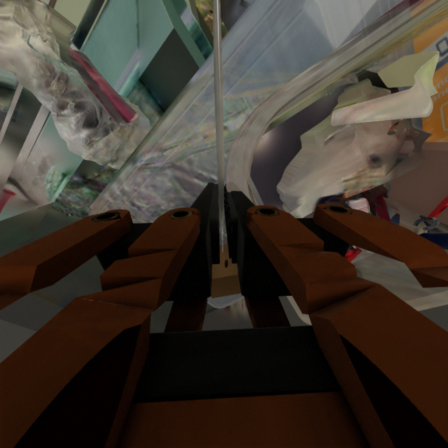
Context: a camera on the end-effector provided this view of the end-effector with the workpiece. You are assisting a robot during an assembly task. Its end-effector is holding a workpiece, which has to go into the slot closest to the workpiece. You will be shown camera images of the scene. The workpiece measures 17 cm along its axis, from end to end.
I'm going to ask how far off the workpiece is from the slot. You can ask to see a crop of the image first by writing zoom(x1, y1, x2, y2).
zoom(170, 200, 270, 300)
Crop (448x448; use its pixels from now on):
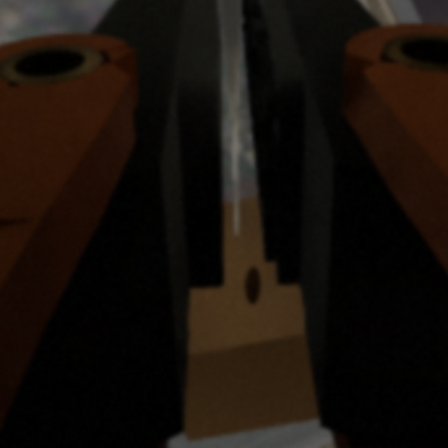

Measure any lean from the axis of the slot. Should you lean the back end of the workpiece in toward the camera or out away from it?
toward

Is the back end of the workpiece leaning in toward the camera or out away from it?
away

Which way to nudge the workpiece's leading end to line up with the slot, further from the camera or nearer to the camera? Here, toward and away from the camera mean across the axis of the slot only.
nearer

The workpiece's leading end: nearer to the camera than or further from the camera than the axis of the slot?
further

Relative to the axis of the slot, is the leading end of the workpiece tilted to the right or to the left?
left

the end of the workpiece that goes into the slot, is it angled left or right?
left
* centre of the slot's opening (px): (252, 285)
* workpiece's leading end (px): (237, 236)
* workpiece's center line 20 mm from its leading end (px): (235, 164)
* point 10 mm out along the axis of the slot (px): (243, 260)
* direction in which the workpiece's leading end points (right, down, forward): [0.01, 0.82, 0.57]
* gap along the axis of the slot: 15.2 mm
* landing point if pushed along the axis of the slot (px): (251, 275)
